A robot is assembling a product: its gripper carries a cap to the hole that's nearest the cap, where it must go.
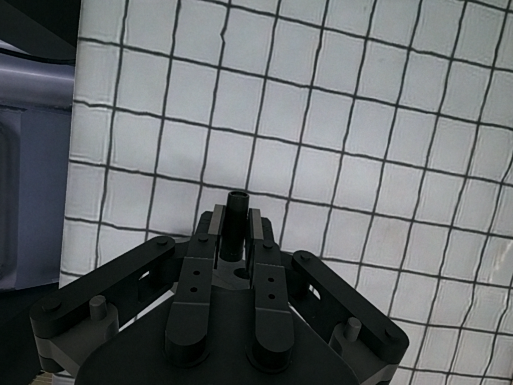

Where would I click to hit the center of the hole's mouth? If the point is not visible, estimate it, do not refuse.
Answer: (247,273)
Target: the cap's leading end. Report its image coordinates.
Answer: (230,256)
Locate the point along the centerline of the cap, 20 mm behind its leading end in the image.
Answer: (234,228)
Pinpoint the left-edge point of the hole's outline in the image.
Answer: (233,271)
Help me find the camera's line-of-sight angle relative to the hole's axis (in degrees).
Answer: 67
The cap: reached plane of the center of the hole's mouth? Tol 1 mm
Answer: no
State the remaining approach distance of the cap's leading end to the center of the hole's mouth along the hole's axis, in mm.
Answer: 7.4 mm
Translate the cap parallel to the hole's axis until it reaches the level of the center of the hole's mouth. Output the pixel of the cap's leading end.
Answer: (229,266)
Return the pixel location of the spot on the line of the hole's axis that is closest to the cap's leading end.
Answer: (248,262)
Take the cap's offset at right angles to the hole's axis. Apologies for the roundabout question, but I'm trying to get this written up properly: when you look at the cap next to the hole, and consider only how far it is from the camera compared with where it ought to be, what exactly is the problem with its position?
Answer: It's too far from the camera
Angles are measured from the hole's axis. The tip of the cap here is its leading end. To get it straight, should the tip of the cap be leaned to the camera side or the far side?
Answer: Lean it 10° to the camera side.
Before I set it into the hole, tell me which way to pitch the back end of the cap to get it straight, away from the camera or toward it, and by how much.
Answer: Away from the camera by 10°
